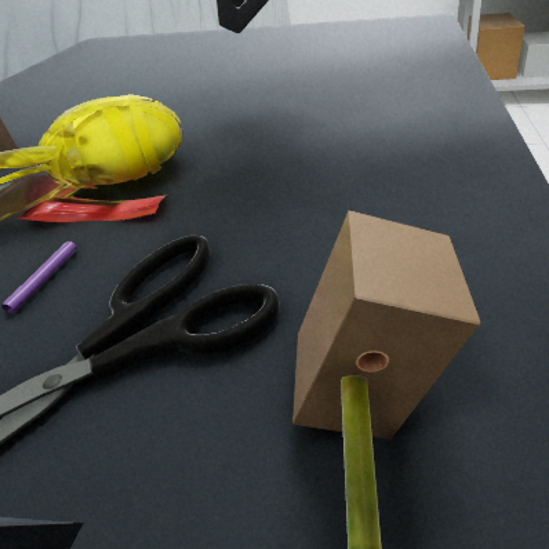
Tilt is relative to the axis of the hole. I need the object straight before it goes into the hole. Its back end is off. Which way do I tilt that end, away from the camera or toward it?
Toward the camera.

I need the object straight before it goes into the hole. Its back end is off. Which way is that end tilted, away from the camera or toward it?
Away from the camera.

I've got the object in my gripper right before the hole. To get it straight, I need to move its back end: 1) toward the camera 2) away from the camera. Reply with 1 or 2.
1

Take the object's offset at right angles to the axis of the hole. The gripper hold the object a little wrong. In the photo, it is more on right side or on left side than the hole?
Left side

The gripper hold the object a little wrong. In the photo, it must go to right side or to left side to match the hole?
Right side

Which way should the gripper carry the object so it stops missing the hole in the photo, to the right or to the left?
It should carry it to the right.

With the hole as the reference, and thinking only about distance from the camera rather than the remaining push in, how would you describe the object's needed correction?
Closer to the camera

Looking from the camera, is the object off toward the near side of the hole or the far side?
Far side
